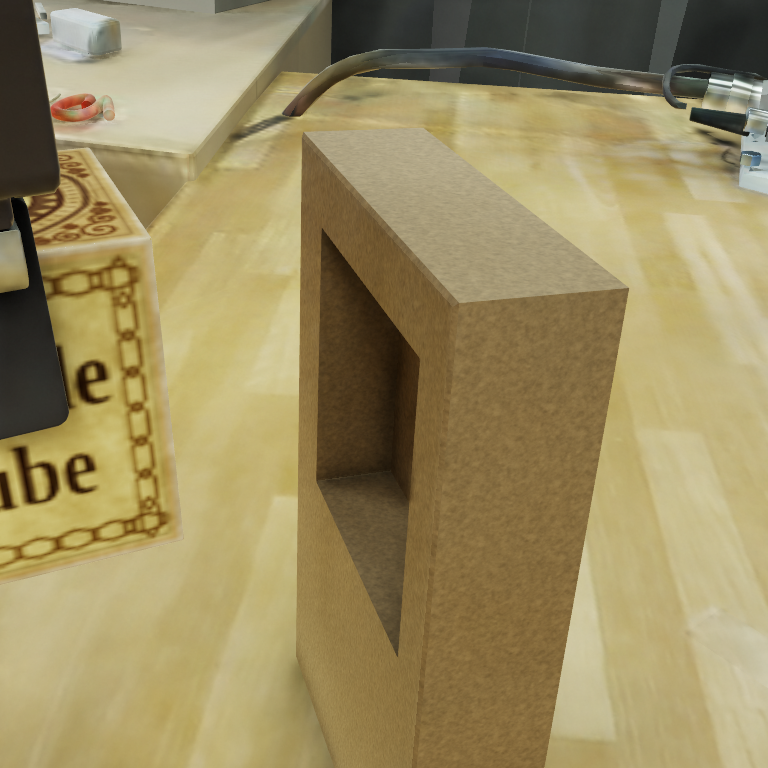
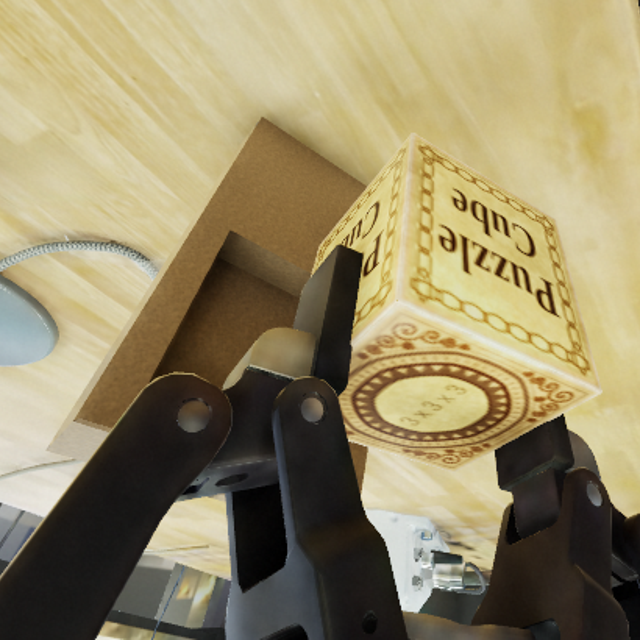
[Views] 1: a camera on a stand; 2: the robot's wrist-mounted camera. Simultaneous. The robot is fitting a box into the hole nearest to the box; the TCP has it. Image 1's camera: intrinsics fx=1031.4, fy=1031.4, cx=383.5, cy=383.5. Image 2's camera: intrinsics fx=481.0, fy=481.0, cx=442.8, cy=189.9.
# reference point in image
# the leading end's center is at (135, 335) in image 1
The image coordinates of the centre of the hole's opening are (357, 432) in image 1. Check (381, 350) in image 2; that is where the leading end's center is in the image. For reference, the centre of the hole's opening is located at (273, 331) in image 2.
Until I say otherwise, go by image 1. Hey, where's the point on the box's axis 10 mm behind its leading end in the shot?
(83, 343)
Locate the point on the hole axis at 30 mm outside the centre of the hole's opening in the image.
(204, 451)
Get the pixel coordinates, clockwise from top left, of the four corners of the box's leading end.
(89, 146), (151, 236), (184, 540), (123, 402)
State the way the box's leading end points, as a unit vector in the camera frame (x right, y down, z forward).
[0.92, -0.19, 0.36]
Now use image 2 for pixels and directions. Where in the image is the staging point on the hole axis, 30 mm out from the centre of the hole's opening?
(318, 295)
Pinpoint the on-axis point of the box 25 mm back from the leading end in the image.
(425, 311)
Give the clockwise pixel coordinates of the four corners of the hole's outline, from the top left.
(230, 229), (356, 297), (323, 447), (148, 382)
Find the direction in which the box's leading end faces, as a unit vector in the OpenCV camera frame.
[-0.59, 0.62, 0.51]
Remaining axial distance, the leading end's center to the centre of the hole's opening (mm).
39.6 mm
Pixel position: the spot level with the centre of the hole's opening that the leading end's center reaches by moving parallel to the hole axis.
(314, 392)
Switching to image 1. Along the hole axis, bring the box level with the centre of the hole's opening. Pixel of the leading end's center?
(330, 317)
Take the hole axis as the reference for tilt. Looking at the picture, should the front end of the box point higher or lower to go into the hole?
lower
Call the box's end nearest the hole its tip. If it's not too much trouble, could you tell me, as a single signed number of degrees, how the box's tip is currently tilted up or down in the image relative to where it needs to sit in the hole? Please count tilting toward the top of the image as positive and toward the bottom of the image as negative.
+5°
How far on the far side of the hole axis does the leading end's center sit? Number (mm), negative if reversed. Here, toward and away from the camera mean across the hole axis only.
11.9
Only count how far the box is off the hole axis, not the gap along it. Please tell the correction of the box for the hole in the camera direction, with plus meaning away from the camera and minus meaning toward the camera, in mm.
-11.9 mm
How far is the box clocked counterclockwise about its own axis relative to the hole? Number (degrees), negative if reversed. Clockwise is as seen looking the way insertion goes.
1
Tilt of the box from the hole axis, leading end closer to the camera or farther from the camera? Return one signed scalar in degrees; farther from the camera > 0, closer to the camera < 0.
4
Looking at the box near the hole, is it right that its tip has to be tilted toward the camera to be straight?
Yes
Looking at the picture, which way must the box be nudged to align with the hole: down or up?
Down
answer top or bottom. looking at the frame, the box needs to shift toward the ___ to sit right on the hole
bottom
